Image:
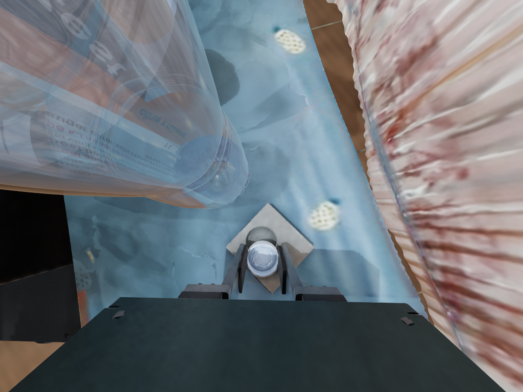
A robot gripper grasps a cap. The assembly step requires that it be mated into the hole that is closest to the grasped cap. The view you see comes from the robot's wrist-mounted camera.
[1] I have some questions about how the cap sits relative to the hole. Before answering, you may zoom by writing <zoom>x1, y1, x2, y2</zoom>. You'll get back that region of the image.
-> <zoom>210, 200, 310, 300</zoom>
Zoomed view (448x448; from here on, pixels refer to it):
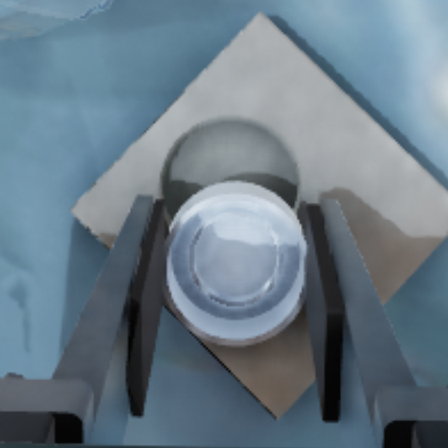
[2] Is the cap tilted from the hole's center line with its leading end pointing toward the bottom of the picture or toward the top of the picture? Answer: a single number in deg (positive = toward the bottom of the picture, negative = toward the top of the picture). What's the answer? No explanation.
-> -4
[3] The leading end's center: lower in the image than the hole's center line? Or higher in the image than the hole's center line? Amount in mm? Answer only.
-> Lower, 14.0 mm
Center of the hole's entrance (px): [229, 188]
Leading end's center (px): [235, 251]
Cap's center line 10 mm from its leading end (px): [235, 266]
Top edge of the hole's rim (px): [229, 116]
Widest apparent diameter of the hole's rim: 145 px
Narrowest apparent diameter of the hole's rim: 141 px
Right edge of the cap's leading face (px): [306, 251]
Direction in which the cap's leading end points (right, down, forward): [0.01, 0.03, 1.00]
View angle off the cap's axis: 19 degrees
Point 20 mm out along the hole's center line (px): [229, 205]
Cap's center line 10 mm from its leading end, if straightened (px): [235, 263]
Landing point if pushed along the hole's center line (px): [235, 245]
